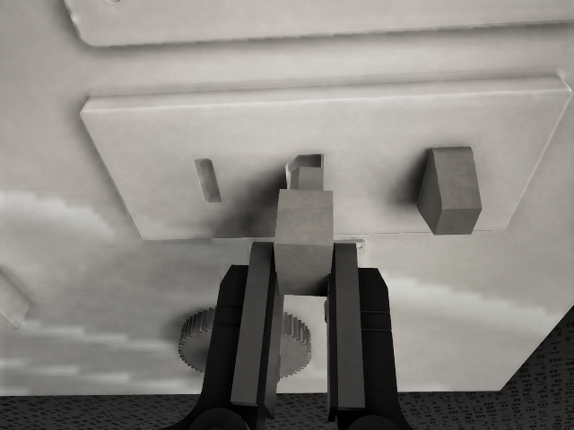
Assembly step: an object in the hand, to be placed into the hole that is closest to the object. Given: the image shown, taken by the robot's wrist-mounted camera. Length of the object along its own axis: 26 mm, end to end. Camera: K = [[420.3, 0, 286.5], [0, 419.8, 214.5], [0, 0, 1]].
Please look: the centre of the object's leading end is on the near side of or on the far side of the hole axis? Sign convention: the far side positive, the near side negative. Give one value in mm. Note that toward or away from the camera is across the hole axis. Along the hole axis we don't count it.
-2.2
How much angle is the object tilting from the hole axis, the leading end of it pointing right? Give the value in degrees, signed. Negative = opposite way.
+3.2
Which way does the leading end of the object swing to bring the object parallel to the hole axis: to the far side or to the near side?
Far side
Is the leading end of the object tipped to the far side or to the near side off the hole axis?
Near side
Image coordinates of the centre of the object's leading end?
[306, 189]
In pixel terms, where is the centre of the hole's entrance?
[304, 181]
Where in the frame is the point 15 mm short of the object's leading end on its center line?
[304, 234]
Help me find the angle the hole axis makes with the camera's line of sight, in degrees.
42.9
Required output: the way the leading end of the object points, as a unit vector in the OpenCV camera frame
[0.06, -0.76, 0.65]
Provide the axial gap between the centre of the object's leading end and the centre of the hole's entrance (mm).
5.8
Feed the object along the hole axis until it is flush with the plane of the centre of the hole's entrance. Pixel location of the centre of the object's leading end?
[306, 175]
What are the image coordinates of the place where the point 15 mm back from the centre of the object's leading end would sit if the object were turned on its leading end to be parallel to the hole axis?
[308, 233]
